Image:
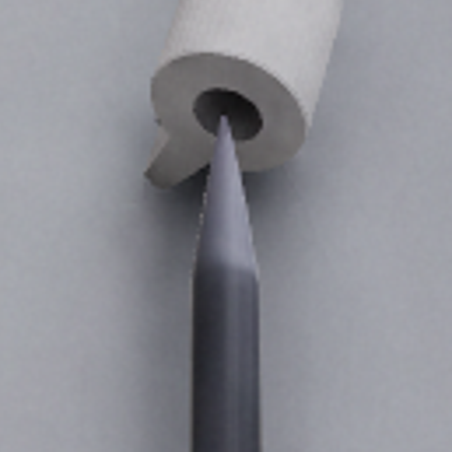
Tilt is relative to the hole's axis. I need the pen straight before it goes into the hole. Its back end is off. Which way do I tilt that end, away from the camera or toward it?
Away from the camera.

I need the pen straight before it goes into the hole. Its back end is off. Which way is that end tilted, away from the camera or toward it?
Toward the camera.

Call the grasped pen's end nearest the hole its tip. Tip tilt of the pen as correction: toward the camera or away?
As correction, the tip should be tilted 3.4° toward the camera.

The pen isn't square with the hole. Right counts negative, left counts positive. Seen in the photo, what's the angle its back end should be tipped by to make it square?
14.8°

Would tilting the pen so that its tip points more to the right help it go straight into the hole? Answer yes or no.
yes

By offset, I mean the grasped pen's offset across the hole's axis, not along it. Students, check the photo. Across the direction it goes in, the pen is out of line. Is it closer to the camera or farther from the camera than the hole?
Closer

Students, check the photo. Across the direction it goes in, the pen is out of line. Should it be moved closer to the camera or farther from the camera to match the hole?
Farther

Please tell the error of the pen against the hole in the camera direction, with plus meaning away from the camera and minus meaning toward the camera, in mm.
-2 mm
